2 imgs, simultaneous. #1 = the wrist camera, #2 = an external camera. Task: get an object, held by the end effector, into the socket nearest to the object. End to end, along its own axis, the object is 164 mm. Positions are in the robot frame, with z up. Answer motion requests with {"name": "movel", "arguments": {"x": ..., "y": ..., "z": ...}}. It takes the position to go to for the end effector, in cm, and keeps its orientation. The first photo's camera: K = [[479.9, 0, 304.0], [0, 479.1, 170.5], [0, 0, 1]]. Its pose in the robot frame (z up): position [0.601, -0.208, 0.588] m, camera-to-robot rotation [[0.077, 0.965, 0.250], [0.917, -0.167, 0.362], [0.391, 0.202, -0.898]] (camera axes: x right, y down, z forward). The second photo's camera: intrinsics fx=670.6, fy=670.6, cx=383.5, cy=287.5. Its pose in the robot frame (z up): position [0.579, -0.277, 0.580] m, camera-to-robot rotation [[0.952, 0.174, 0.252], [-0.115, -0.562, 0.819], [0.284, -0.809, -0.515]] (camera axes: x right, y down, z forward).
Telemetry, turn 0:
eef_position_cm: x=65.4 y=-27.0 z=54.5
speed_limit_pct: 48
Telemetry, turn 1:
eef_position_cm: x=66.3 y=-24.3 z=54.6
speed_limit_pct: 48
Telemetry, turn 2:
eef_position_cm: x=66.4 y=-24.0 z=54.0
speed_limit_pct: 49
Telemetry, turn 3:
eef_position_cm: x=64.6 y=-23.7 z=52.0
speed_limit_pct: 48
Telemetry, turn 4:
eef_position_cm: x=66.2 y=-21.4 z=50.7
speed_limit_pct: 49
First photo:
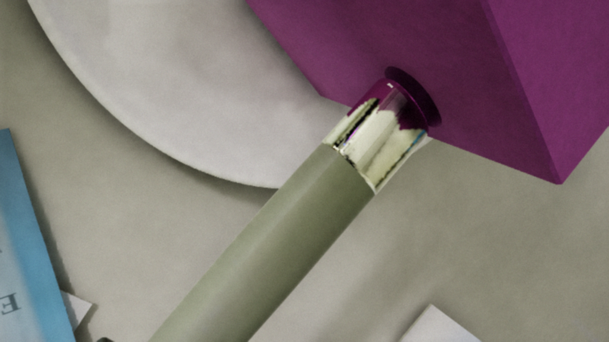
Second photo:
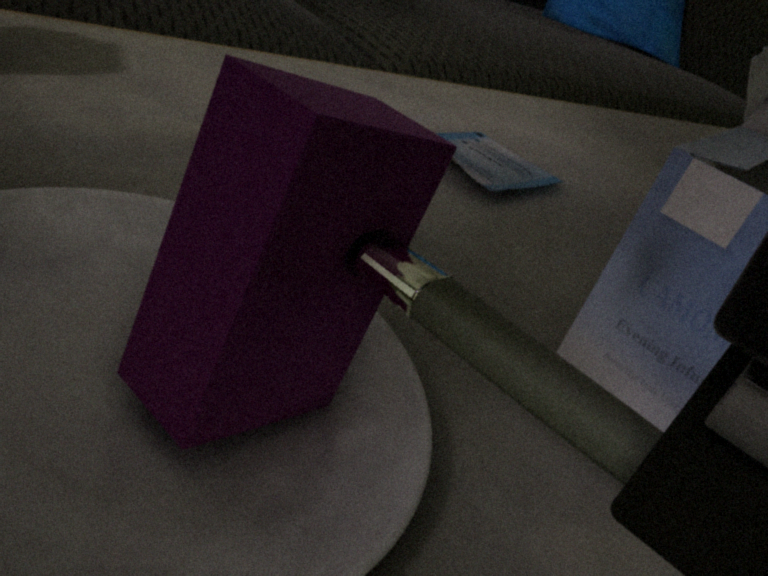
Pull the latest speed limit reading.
49%

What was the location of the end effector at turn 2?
x=66.4 y=-24.0 z=54.0

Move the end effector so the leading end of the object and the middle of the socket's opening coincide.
{"name": "movel", "arguments": {"x": 66.1, "y": -21.2, "z": 50.6}}
